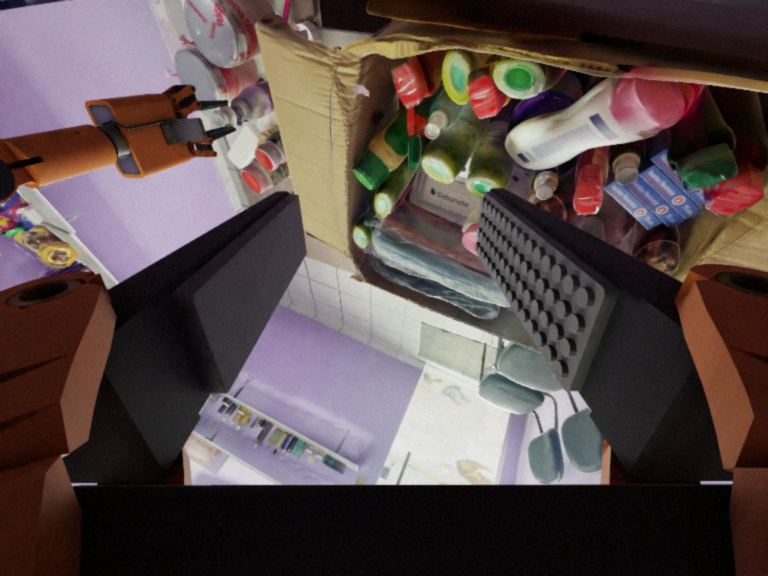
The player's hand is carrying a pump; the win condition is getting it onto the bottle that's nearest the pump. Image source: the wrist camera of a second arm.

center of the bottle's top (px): (236, 113)
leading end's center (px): (228, 115)
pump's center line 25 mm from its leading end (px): (218, 119)
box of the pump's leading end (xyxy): [220, 105, 237, 126]
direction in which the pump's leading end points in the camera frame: [0.28, -0.61, 0.74]
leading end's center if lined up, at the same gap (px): (231, 115)
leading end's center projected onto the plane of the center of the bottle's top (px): (233, 113)
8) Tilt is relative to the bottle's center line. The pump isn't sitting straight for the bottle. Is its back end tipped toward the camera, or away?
Toward
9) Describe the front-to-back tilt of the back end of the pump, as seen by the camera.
Leaning toward the camera
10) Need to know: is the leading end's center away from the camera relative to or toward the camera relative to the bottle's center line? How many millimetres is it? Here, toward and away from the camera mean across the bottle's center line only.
Hard to tell from this view: probably between 1.0 mm toward and 11.0 mm away. A closer look or another angle would help.
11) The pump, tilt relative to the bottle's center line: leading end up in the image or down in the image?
down
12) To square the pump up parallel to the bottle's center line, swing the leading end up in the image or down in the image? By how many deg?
up, 5 degrees
